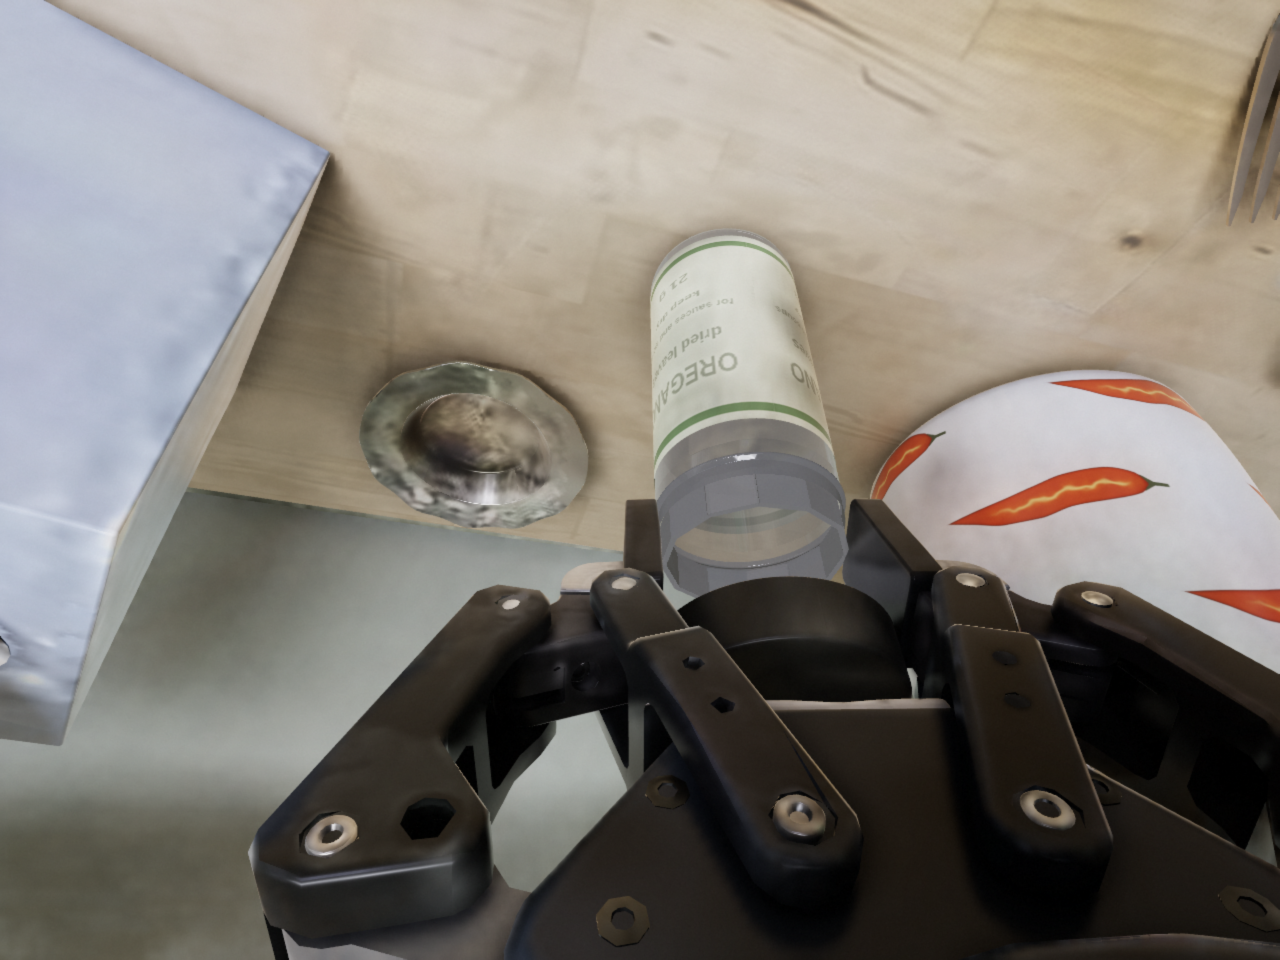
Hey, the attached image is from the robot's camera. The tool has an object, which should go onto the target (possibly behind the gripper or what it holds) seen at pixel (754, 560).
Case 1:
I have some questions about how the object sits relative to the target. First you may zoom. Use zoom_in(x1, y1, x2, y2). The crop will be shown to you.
zoom_in(530, 350, 990, 810)
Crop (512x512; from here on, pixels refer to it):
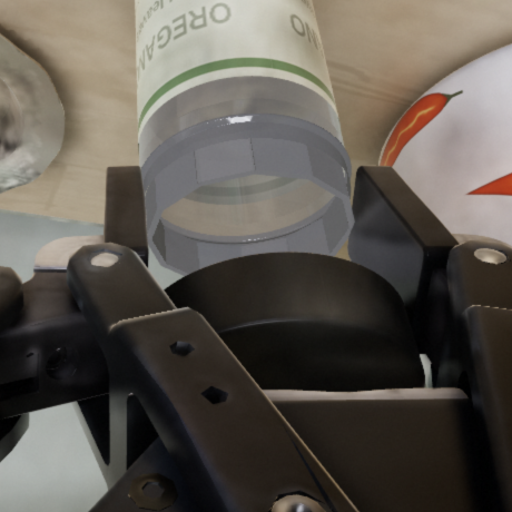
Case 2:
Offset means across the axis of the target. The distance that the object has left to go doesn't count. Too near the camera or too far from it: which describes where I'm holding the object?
Too near the camera.
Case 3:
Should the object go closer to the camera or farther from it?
Farther
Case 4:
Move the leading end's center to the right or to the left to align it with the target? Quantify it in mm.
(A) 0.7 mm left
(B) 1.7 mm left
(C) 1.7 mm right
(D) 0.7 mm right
A
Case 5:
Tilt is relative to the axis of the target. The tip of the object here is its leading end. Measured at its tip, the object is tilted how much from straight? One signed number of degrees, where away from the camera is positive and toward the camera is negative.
+7.5°
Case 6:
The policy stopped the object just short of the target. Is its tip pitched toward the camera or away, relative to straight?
Its tip is pitched away from the camera.
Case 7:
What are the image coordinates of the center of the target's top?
[249, 234]
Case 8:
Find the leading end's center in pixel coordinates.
[268, 337]
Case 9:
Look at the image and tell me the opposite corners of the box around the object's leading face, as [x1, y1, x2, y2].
[133, 250, 406, 406]
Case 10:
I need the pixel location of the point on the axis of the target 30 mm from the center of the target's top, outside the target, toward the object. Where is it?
[268, 367]
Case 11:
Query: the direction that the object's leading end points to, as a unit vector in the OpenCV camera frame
[-0.02, -0.68, 0.73]
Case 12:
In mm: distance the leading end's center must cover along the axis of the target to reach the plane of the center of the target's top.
26.7 mm
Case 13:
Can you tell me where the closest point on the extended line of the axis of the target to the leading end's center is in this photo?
[266, 351]
